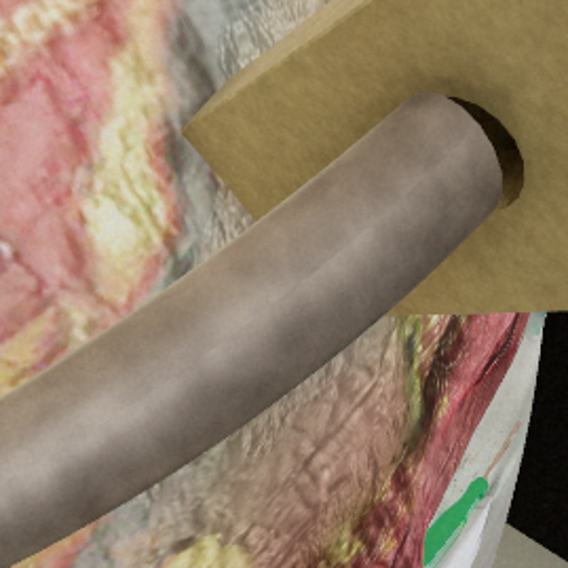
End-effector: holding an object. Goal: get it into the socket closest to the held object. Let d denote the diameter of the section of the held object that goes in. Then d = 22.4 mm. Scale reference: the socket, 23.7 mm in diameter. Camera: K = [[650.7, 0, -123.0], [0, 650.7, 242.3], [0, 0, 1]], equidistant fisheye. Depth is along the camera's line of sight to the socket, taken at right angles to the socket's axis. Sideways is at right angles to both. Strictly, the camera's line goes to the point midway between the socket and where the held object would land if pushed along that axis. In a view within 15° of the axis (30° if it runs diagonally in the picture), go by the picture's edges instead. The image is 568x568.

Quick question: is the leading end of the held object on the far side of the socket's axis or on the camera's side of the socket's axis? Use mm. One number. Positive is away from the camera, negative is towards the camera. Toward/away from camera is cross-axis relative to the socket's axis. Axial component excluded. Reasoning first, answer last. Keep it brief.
Leading end at (450, 154), socket at (464, 156)
Gap along the axis ≈ 5.9 mm
Pushed straight in, it lands at (463, 132)
Its miss has a component of 18.7 px towards the camera
Scale that way ≈ 4.09 px/mm
Offset = 18.7 / 4.09 = 4.6 mm
Answer: -4.6
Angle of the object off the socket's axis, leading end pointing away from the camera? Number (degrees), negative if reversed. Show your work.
If it were straight, the object would be seen about 48° from end-on
It's seen about 55° from end-on
Its rear end leans 55 - 48 = 7° away from the camera, so its leading end points towards the camera
Answer: -7
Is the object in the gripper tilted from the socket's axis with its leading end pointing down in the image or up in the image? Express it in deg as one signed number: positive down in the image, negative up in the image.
14
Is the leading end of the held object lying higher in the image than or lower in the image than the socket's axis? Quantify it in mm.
Higher, 2.2 mm
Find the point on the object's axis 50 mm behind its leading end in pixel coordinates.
(218, 347)
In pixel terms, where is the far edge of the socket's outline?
(442, 194)
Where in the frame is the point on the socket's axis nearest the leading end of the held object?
(452, 179)
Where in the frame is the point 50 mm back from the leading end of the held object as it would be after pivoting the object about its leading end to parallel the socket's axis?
(278, 402)
